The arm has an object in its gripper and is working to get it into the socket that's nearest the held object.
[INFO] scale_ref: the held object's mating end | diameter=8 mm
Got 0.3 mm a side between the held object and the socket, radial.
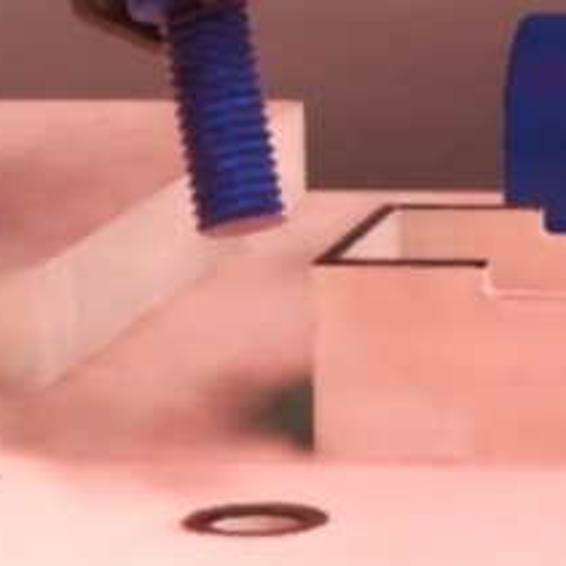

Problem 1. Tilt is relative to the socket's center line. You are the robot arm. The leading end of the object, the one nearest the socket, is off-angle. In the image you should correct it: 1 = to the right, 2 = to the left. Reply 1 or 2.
2
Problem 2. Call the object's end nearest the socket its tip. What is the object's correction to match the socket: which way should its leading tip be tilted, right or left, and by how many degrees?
Left, 9 degrees
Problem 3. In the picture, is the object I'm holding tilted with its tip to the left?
No
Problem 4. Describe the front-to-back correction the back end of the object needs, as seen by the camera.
Leaning toward the camera
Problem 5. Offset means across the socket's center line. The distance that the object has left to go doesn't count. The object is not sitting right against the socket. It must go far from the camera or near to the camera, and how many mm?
Near to the camera, by 2.4 mm.
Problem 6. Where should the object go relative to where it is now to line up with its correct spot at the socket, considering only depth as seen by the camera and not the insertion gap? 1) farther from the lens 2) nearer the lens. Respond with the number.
2
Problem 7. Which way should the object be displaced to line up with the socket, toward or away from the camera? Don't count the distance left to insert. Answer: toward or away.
toward
